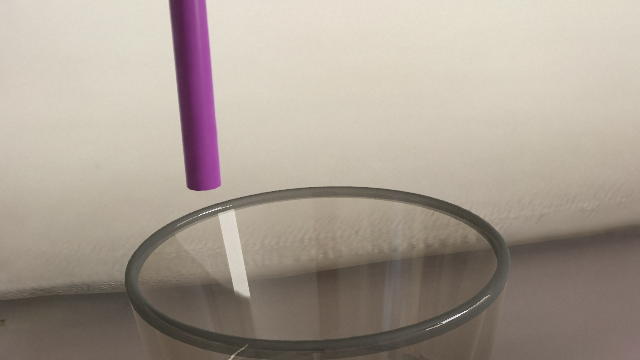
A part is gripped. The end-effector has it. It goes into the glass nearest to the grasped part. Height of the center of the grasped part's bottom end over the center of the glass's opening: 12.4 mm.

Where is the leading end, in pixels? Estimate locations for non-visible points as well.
[204, 184]
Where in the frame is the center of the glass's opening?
[316, 248]
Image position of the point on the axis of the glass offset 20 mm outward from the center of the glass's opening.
[311, 167]
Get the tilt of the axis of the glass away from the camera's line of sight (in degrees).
66
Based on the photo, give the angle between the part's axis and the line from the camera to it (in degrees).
71
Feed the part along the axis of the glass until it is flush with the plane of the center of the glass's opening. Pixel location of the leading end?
[209, 232]
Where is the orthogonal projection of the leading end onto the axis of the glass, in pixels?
[313, 198]
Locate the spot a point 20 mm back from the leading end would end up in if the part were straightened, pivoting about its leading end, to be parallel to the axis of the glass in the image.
[196, 104]
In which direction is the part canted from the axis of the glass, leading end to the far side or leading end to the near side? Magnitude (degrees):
0°
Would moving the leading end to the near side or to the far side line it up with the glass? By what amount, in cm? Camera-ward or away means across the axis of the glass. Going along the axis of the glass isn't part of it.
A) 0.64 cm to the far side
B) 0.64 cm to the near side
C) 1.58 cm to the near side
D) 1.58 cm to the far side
C
